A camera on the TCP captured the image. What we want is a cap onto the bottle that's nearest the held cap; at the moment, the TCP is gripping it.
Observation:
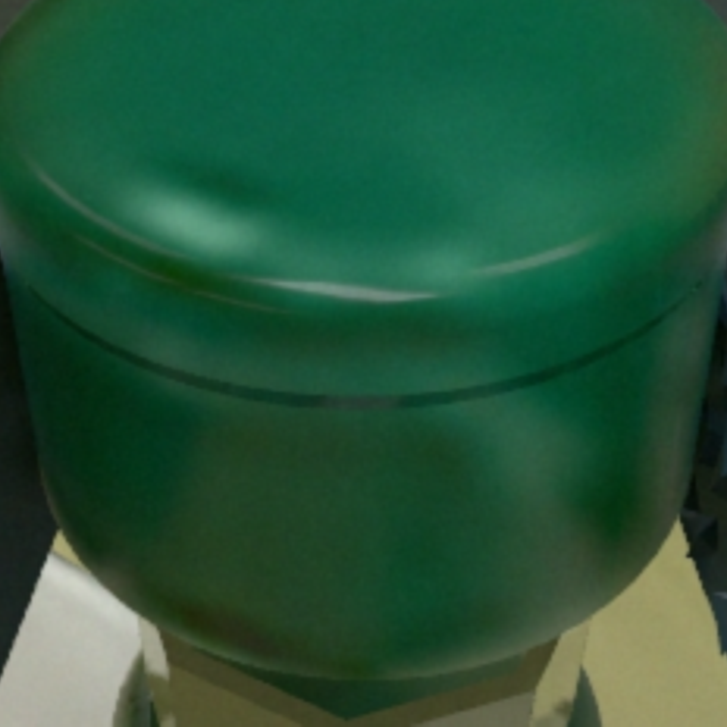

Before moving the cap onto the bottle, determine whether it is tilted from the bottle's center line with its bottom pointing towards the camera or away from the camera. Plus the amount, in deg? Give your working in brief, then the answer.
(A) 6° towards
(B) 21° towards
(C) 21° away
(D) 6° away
Bottom at (362, 423)
20 mm back along its center line: (360, 109)
If it were straight, that would be at (367, 137)
The difference has a component of 30.0 px away from the camera
At about 14.15 px/mm, that's 30.0 / 14.15 = 2.1 mm
Its upper end leans asin(2.1 / 20) = 6° that way, so its bottom points towards the camera
So: A

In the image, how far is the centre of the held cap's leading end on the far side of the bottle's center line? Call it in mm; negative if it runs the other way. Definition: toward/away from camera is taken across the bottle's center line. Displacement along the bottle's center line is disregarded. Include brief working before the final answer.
Bottom at (362, 423), bottle at (361, 526)
Gap along the axis ≈ 12.7 mm
Pushed straight on, it lands at (360, 562)
Its miss has a component of 35.7 px towards the camera
Scale that way ≈ 13.81 px/mm
Offset = 35.7 / 13.81 = 2.6 mm
So: -2.6
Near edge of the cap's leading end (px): (357, 687)
